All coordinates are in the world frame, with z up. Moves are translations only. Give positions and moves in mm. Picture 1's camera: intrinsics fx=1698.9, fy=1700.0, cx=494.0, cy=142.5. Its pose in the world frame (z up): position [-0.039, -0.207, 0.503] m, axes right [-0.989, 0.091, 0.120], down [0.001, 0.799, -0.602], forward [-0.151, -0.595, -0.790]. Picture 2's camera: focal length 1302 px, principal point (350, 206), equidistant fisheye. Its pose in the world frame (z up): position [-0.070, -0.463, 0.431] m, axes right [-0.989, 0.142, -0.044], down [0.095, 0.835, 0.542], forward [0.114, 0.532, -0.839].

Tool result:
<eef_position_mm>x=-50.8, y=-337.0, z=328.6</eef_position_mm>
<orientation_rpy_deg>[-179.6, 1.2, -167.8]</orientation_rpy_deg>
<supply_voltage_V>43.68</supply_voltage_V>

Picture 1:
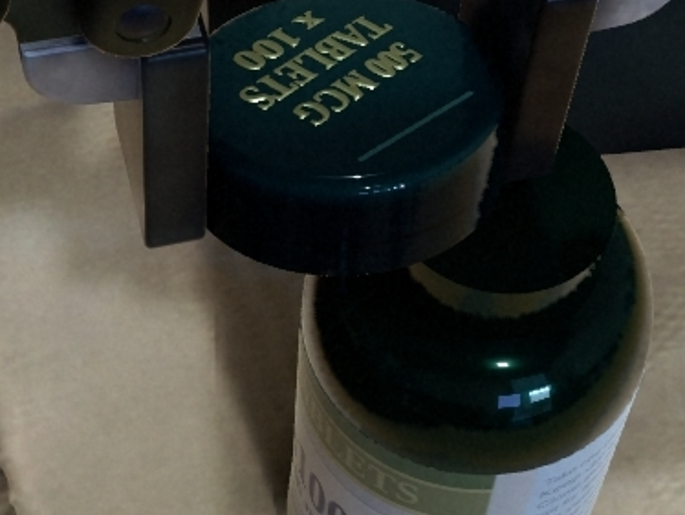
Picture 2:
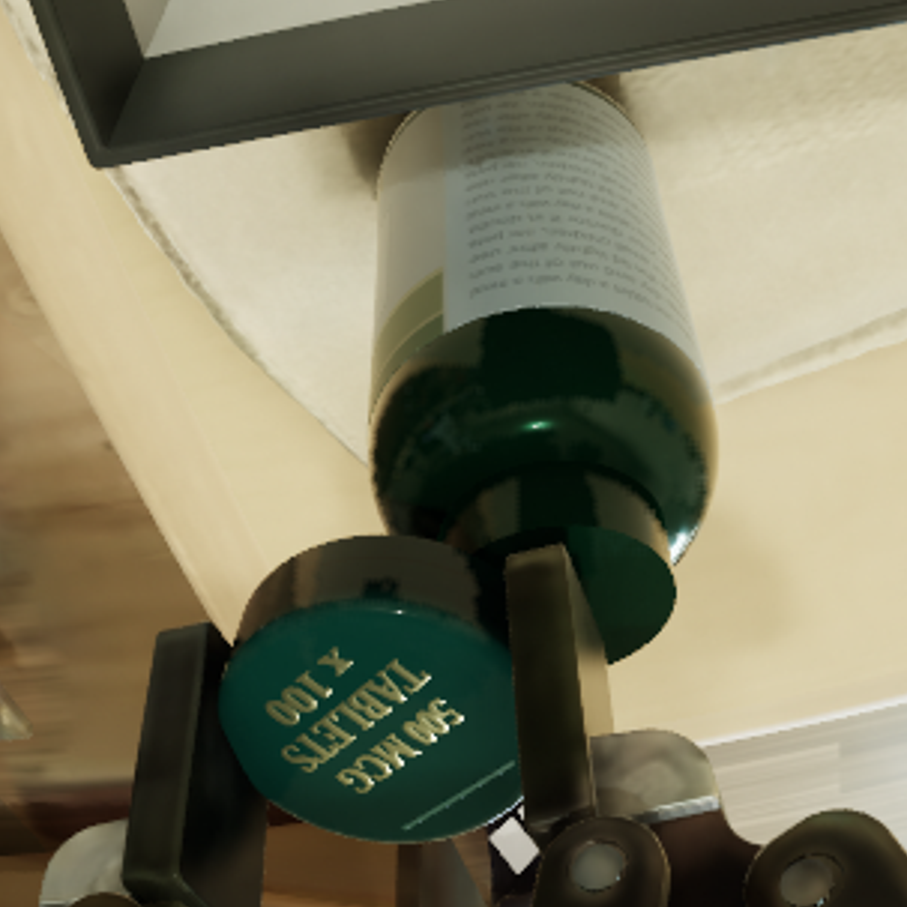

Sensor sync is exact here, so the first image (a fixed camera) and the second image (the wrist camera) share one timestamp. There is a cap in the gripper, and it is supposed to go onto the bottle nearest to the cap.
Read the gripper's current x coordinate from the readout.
-50.8 mm
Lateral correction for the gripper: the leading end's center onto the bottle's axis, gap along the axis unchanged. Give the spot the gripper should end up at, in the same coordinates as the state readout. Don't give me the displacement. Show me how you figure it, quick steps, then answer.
Now at x=-50.8, y=-337.0, z=328.6
Move by x=-20.7, y=-0.6, z=0.0
x: -50.8 - 20.7 = -71.5
y: -337.0 - 0.6 = -337.6
z: 328.6 + 0.0 = 328.6
Answer: x=-71.5, y=-337.6, z=328.6
